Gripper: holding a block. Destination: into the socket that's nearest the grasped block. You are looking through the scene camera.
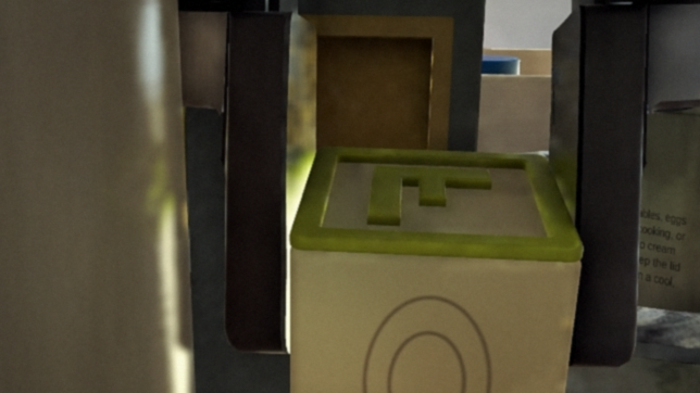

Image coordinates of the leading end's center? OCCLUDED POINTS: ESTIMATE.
[424, 260]
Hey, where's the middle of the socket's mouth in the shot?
[338, 134]
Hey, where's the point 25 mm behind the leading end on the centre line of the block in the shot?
[422, 359]
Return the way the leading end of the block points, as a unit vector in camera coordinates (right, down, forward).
[0.08, -0.37, 0.93]
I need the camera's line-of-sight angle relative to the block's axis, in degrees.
25°
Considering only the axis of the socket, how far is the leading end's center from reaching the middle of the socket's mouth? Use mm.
Can't tell exactly when looking along the axis: about 18 to 34 mm. A side view would settle it.
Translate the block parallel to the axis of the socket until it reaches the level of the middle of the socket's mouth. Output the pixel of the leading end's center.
[424, 201]
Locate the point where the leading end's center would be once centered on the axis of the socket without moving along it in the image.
[316, 176]
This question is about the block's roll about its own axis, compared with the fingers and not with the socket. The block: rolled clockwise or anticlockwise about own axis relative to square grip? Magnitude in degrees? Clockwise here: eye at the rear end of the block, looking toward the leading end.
Clockwise, 2°
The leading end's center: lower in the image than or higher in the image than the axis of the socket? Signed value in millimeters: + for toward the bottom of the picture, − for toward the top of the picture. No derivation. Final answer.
11.1
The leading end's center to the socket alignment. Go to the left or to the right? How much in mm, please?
Left, 14.3 mm
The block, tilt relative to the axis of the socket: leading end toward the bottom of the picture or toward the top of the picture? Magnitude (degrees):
Up, 7°
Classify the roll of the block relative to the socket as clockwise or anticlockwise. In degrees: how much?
Clockwise, 1°
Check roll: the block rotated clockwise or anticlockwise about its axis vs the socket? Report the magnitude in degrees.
Clockwise, 1°
